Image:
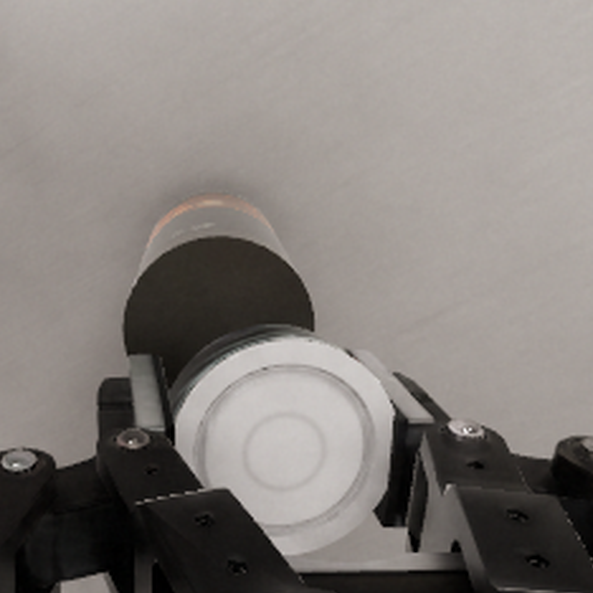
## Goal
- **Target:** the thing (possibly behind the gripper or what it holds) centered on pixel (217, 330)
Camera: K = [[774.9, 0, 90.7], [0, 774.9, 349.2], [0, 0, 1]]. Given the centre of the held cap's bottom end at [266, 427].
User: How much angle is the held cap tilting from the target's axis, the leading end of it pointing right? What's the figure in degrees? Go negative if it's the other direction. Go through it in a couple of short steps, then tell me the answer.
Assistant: Leading end at [266, 427]
10 mm back along its center line: [280, 446]
If it were straight, that would be at [271, 449]
The difference has a component of 9.5 px right
At about 5.72 px/mm, that's 9.5 / 5.72 = 1.7 mm
Its back end leans asin(1.7 / 10) = 10° that way, so its leading end points left
So: -10

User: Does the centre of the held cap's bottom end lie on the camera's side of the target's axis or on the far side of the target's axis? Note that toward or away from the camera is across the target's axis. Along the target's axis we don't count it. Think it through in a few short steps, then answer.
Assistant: Leading end at [266, 427], target at [217, 330]
Gap along the axis ≈ 20.0 mm
Pushed straight on, it lands at [259, 390]
Its miss has a component of 64.8 px away from the camera
Scale that way ≈ 4.43 px/mm
Offset = 64.8 / 4.43 = 14.6 mm
So: far side
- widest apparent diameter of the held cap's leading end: 214 px
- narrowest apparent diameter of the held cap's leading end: 195 px
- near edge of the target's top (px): [203, 236]
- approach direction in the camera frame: [0.13, -0.30, 0.94]
